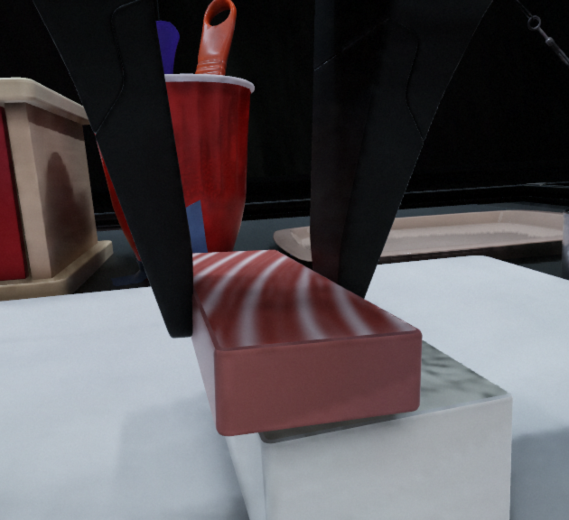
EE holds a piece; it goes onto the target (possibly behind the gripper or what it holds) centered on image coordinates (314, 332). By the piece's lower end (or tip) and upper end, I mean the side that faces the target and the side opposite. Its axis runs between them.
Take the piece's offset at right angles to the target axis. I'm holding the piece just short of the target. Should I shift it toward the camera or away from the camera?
I should shift it away from the camera.
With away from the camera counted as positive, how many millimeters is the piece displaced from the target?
-5.4 mm
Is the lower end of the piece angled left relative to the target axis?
Yes
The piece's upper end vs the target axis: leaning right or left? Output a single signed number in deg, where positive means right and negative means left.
+3
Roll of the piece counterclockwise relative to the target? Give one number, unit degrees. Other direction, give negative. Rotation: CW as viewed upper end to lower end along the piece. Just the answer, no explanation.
0
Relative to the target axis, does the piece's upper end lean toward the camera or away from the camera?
Away
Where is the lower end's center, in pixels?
(259, 337)
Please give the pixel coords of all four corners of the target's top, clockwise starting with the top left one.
(201, 300), (338, 283), (518, 389), (261, 439)
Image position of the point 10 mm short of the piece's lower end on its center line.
(258, 284)
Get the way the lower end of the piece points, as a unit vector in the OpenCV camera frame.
[0.01, 0.99, 0.16]
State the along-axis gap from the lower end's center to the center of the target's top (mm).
1.5
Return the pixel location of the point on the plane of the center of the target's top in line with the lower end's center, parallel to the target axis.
(260, 345)
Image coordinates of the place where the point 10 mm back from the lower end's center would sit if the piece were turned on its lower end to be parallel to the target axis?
(256, 284)
